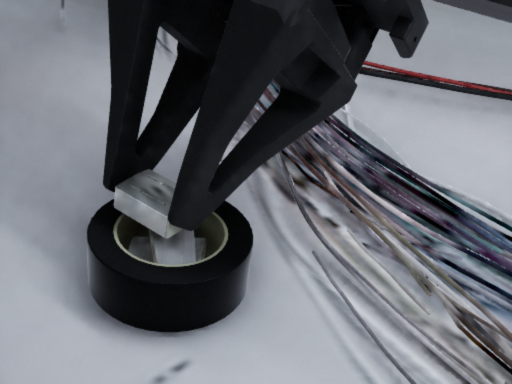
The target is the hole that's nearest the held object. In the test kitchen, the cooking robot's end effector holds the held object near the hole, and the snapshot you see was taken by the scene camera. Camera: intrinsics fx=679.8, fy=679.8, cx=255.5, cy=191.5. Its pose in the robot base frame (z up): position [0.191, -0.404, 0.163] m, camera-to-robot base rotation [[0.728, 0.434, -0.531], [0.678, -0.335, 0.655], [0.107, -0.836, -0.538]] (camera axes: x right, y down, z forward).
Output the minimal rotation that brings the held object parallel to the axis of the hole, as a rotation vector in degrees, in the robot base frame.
[7, 0, 0]
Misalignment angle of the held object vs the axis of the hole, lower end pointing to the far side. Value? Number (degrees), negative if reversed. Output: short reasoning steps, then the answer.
Lower end at (155, 212)
10 mm back along its center line: (158, 187)
If it were straight, that would be at (155, 188)
The difference has a component of 1.3 px to the far side
At about 1.59 px/mm, that's 1.3 / 1.59 = 0.8 mm
Its top leans asin(0.8 / 10) = 5° that way, so its lower end points to the near side
Answer: -5
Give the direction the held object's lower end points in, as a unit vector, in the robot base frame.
[0.00, -0.11, -0.99]
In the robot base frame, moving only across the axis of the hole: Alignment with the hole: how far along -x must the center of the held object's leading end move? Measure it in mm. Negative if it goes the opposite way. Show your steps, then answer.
Move right ≈ 5.9 mm, along [0.67, 0.74, 0.00]
Move to the far side ≈ -4.9 mm, along [-0.74, 0.67, 0.00]
x: 5.9 × 0.67 + -4.9 × -0.74 = 7.6 mm
Answer: -7.6
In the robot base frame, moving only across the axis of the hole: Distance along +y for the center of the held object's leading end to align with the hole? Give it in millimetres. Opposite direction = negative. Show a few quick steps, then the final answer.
Move right ≈ 5.9 mm, along [0.67, 0.74, 0.00]
Move to the far side ≈ -4.9 mm, along [-0.74, 0.67, 0.00]
y: 5.9 × 0.74 + -4.9 × 0.67 = 1.1 mm
Answer: +1.1
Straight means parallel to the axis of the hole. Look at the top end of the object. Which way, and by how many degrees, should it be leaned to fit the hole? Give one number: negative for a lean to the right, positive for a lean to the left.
+5°
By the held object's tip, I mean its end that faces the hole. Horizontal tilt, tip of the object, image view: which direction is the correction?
Right
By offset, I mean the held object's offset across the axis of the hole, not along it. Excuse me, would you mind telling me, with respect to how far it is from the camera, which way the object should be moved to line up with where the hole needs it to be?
Nearer the camera
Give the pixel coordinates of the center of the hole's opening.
(171, 230)
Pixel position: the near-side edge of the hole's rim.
(170, 264)
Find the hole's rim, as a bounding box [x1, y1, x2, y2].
[116, 200, 224, 264]
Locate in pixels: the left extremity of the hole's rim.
(116, 228)
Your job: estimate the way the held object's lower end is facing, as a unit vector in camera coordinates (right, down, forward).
[-0.18, 0.87, 0.46]
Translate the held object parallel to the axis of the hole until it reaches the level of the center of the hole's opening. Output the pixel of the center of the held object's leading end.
(154, 221)
